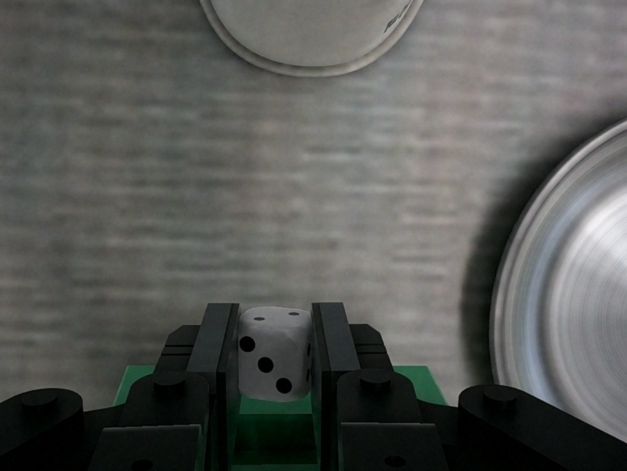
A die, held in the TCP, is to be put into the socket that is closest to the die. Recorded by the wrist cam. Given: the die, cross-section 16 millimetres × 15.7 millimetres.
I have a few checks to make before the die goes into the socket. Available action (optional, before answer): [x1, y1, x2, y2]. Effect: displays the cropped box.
[160, 261, 370, 471]
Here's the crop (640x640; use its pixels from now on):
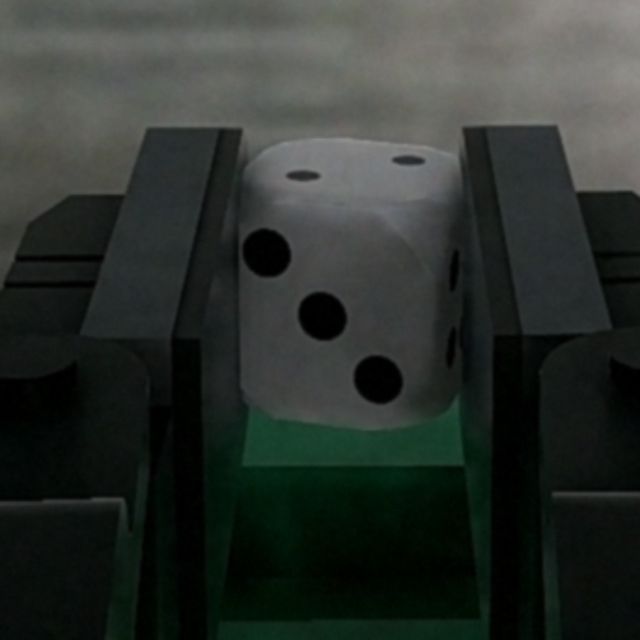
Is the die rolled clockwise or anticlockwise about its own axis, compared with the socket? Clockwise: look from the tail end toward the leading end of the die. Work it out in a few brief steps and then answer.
Across its leading end, its midline runs from (242, 374) to (460, 400)
Matched to the socket, that would run from (237, 387) to (463, 387)
So it's rolled about 18° clockwise
So: clockwise
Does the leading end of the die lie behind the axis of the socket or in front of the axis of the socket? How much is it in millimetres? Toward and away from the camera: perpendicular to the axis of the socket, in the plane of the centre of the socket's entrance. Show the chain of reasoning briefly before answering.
Leading end at (350, 387), socket at (351, 538)
Gap along the axis ≈ 12.2 mm
Pushed straight in, it lands at (346, 542)
Its miss has a component of 4.1 px toward the viewer
Scale that way ≈ 7.27 px/mm
Offset = 4.1 / 7.27 = 0.6 mm
So: in front, 0.6 mm
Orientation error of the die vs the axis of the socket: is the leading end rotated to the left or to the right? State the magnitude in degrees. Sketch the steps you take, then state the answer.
Leading end at (350, 387)
10 mm back along its center line: (354, 251)
If it were straight, that would be at (354, 255)
The difference has a component of 0.3 px to the left
At about 14.38 px/mm, that's 0.3 / 14.38 = 0.0 mm
Its tail end leans asin(0.0 / 10) = 0° that way
So: 0°
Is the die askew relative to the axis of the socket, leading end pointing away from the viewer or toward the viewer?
toward
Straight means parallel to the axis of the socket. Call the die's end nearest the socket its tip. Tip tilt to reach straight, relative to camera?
4° away from the camera.
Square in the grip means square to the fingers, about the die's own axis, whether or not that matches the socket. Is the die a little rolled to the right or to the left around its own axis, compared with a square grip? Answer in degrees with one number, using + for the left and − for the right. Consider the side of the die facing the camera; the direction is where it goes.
15
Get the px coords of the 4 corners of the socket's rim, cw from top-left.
(205, 466), (486, 465), (514, 618), (196, 621)
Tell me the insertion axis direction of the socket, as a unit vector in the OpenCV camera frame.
[-0.04, 0.97, 0.26]
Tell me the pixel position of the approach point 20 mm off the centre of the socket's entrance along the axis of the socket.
(359, 281)
